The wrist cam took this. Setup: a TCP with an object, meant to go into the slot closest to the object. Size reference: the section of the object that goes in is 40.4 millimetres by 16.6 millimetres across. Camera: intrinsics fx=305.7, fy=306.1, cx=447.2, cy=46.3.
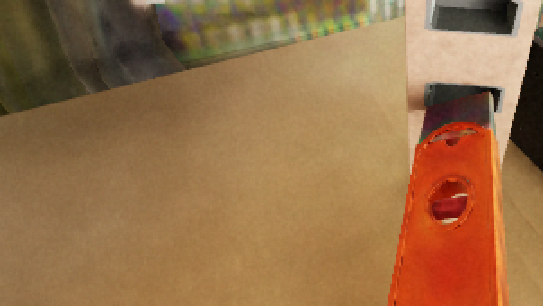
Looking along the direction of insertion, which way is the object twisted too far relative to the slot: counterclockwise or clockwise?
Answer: counterclockwise
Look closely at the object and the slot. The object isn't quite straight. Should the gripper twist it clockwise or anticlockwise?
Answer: clockwise
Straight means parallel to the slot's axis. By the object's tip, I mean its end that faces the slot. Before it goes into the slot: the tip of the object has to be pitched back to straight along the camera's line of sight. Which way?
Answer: Away from the lens
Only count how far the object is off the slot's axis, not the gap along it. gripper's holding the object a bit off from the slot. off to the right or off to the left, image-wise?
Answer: to the left
